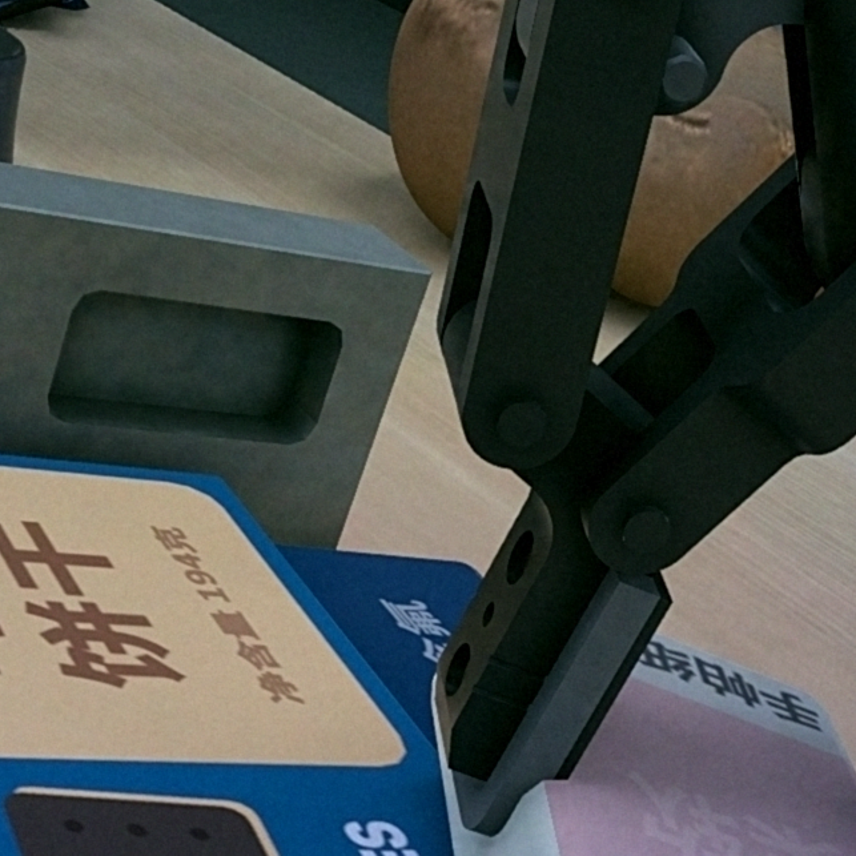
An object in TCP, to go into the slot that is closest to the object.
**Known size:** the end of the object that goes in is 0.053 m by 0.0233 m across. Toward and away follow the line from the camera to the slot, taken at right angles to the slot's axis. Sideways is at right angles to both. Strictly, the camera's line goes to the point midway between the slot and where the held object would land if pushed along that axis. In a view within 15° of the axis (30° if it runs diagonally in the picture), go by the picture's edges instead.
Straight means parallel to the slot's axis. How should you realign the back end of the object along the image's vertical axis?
Tilt it up
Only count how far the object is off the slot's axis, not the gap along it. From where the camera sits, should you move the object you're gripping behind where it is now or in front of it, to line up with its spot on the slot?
In front
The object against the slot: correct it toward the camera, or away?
toward the camera
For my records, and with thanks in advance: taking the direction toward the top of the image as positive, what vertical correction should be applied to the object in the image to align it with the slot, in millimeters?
-10.9 mm
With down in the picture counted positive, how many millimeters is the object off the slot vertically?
-10.9 mm
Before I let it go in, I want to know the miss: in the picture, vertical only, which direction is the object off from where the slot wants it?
Up
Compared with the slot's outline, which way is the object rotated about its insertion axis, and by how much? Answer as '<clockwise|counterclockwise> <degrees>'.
clockwise 5
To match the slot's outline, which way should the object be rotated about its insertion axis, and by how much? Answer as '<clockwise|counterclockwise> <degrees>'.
counterclockwise 5
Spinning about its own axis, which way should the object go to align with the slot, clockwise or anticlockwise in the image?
It should go anticlockwise.
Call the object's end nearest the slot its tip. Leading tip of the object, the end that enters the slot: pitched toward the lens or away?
Away
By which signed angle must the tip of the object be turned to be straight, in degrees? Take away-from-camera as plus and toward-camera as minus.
-17°
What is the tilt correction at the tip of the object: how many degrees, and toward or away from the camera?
17° toward the camera
